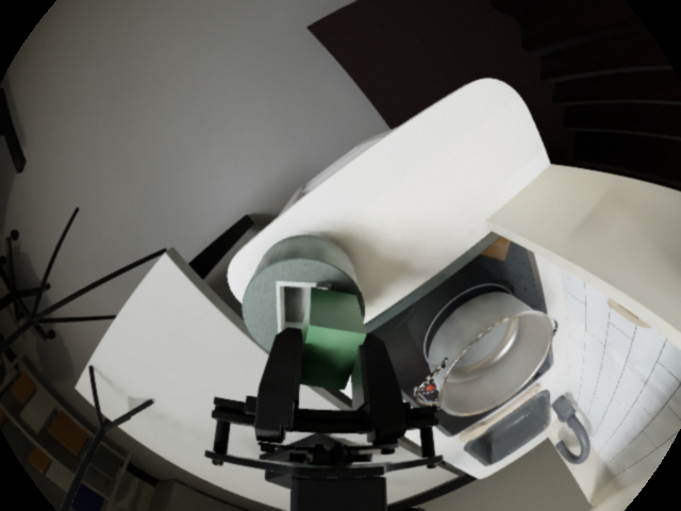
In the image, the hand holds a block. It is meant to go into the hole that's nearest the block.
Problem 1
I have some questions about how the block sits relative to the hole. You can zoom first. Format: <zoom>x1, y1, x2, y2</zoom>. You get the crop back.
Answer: <zoom>240, 260, 400, 420</zoom>
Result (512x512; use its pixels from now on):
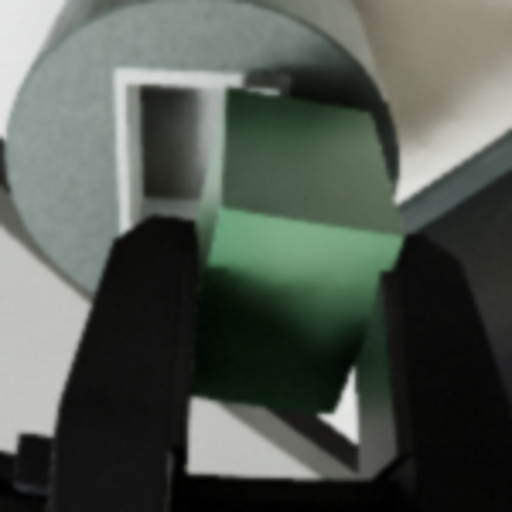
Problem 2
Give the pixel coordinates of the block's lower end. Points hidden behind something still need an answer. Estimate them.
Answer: (275, 189)
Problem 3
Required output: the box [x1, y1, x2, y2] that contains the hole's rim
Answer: [125, 83, 278, 264]
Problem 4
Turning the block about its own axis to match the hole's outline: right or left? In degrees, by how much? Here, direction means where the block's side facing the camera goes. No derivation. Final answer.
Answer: left, 10°
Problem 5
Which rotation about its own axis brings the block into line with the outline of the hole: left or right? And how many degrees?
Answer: left, 10°
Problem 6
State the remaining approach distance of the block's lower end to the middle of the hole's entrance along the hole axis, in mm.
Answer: 4.3 mm
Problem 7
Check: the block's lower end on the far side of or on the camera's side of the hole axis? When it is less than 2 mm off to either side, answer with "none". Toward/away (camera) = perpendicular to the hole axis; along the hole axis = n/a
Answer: none
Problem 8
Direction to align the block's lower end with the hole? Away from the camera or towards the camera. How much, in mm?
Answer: away, 1.1 mm
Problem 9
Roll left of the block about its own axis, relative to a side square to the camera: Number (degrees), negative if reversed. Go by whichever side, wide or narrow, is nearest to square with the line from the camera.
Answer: -15
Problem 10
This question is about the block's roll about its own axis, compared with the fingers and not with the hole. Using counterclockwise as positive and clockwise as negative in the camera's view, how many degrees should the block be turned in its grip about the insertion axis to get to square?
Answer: +7°
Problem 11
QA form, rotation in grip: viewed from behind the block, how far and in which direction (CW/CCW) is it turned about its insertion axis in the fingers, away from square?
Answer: 7° CW
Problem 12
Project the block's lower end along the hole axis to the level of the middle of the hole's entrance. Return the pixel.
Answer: (274, 176)
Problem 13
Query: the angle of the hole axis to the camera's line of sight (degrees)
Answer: 34°
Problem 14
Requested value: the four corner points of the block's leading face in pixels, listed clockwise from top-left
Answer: (226, 85), (371, 112), (317, 278), (187, 257)
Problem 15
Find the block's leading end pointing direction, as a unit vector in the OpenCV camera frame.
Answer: [-0.08, -0.34, 0.94]
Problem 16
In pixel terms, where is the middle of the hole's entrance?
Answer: (200, 180)
